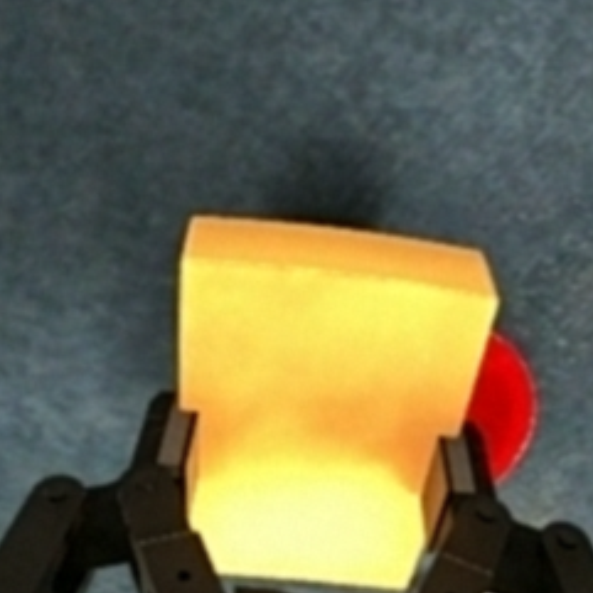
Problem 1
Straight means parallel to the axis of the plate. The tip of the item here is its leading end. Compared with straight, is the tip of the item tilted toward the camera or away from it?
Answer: The tip is tilted 4° away from the camera.
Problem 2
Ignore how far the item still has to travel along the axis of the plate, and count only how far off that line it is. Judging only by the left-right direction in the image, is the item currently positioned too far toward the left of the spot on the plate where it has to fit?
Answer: Yes
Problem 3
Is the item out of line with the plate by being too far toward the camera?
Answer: Yes
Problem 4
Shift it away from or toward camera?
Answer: Away
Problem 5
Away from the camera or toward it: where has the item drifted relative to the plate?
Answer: Toward it
